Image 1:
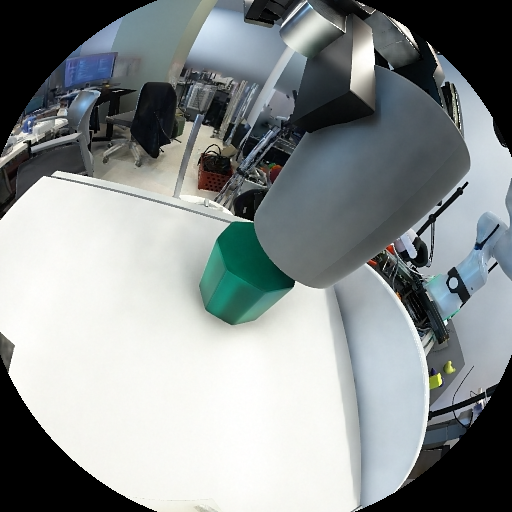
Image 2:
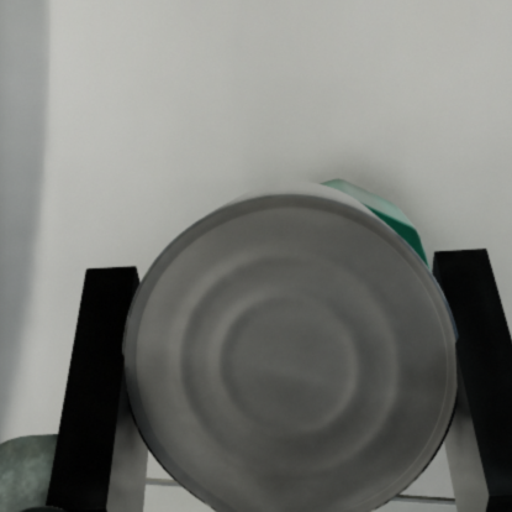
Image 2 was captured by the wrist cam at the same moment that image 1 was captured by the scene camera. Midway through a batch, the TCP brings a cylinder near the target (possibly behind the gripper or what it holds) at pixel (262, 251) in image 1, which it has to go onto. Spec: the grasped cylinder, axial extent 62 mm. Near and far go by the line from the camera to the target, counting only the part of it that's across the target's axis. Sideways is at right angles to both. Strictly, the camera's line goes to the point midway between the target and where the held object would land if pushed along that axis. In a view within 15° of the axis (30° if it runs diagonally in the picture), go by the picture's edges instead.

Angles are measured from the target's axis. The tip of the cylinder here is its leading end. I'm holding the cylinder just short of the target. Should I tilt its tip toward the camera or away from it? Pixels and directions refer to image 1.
Toward the camera.
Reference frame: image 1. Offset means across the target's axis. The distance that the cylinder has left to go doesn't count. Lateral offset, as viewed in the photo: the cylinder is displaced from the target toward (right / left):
Right
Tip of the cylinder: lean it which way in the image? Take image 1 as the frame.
Right
